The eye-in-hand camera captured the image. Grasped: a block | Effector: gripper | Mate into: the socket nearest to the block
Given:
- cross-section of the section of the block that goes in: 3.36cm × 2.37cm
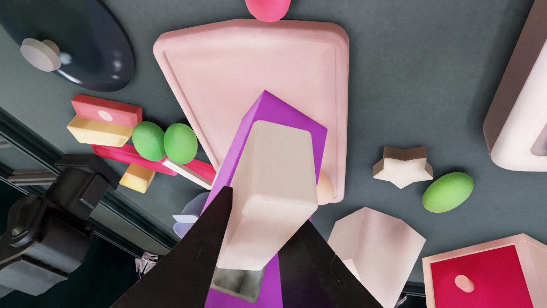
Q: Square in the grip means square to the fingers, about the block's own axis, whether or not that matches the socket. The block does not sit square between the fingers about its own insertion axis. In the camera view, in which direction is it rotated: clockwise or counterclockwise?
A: Counterclockwise

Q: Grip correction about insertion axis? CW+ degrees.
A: +4°

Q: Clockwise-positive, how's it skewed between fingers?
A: -4°

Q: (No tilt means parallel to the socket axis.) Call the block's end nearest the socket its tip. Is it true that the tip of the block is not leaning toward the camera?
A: Yes

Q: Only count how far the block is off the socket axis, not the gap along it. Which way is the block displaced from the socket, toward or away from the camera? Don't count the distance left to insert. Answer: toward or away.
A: toward

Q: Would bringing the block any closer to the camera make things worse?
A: Yes

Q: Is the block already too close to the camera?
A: Yes

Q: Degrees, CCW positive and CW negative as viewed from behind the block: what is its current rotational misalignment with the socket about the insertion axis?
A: 13°

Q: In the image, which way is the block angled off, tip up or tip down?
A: Tip down

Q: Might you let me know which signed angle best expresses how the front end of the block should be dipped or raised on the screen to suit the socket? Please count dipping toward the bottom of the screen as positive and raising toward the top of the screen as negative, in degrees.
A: -12°

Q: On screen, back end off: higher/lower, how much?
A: Higher, 12°

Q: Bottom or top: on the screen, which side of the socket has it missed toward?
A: top

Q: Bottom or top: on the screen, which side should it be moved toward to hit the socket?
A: bottom
